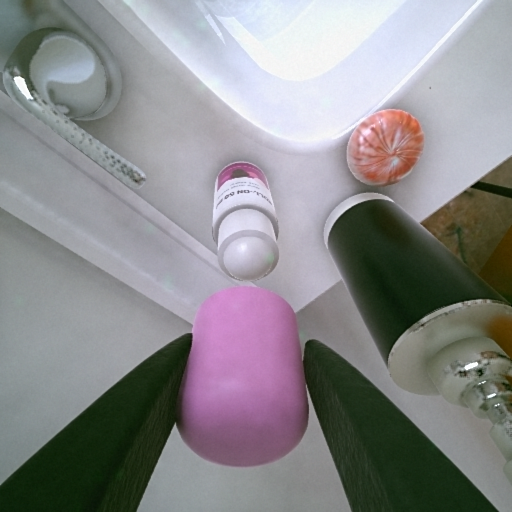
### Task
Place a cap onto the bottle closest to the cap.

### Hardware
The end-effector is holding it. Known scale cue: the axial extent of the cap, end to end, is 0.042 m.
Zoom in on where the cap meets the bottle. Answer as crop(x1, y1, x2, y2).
crop(100, 220, 360, 480)
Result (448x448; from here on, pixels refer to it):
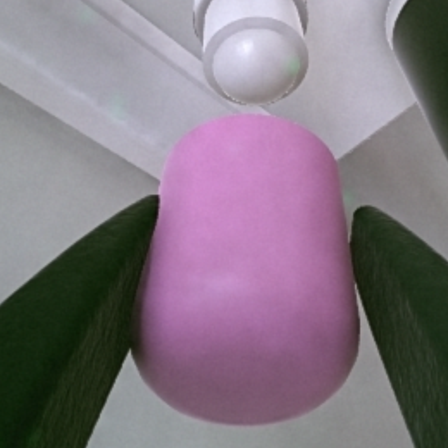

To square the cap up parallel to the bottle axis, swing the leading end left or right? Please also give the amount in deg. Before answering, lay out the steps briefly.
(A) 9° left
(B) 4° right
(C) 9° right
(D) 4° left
Leading end at [251, 182]
30 mm back along its center line: [245, 316]
If it were straight, that would be at [260, 317]
The difference has a component of 14.2 px left
At about 6.19 px/mm, that's 14.2 / 6.19 = 2.3 mm
Its rear end leans asin(2.3 / 30) = 4° that way, so its leading end points right
Final answer: D

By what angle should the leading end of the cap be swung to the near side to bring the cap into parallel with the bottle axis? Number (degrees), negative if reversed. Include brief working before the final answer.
If it were straight, the cap would be seen about 46° from end-on
It's seen about 45° from end-on
Its rear end leans 46 - 45 = 1° to the near side, so its leading end points to the far side
Final answer: 1

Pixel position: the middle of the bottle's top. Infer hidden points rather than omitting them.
[258, 86]

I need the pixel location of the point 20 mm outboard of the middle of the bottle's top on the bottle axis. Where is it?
[263, 135]

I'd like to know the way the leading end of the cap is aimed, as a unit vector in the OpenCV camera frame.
[0.00, -0.53, 0.85]

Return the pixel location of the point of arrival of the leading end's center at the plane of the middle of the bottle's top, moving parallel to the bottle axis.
[244, 82]

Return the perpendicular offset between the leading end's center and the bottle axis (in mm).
3.9
